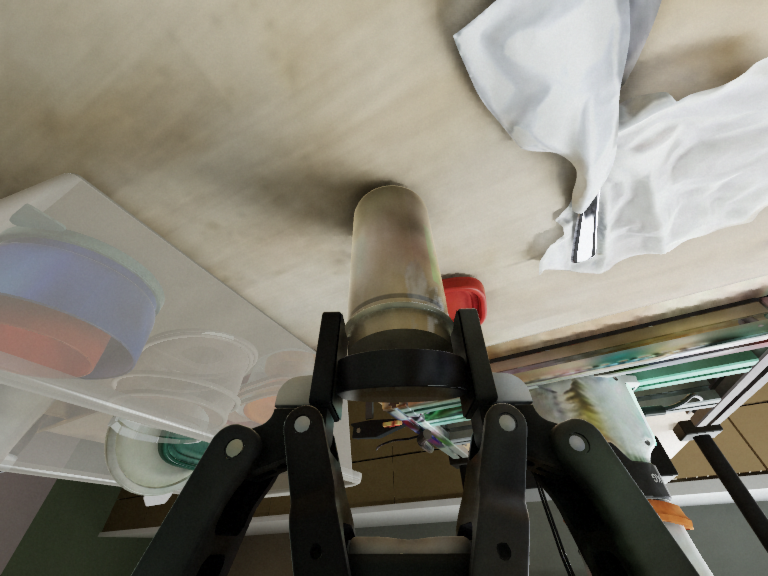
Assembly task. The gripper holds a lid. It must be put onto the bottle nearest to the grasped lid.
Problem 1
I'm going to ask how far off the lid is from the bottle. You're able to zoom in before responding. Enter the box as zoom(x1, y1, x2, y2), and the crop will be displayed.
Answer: zoom(310, 230, 530, 450)
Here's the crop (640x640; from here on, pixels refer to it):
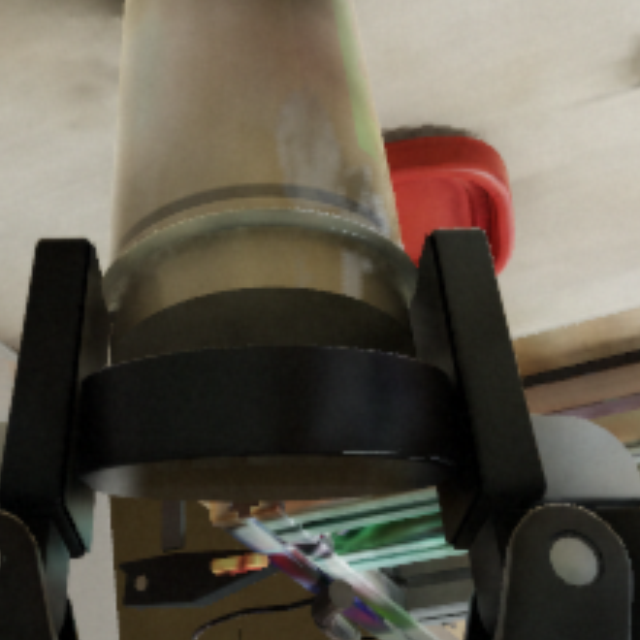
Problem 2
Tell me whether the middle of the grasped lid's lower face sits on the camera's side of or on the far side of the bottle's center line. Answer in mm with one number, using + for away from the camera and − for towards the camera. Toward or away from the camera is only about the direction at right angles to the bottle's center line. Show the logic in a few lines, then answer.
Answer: Leading end at [261, 393], bottle at [262, 372]
Gap along the axis ≈ 7.4 mm
Pushed straight on, it lands at [258, 344]
Its miss has a component of 28.0 px towards the camera
Scale that way ≈ 3.46 px/mm
Offset = 28.0 / 3.46 = 8.1 mm
So: -8.1
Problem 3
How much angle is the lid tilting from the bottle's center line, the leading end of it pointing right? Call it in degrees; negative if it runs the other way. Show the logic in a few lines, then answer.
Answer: Leading end at [261, 393]
10 mm back along its center line: [264, 470]
If it were straight, that would be at [266, 465]
The difference has a component of 2.3 px left
At about 7.8 px/mm, that's 2.3 / 7.8 = 0.3 mm
Its tail end leans asin(0.3 / 10) = 2° that way, so its leading end points right
So: +2
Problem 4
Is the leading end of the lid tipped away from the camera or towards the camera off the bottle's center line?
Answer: towards
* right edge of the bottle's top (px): [416, 363]
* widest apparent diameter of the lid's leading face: 376 px
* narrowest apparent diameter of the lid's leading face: 82 px
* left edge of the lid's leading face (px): [78, 397]
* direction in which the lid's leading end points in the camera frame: [-0.01, -0.90, 0.44]
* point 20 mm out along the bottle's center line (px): [271, 508]
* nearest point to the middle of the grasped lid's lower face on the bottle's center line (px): [265, 419]
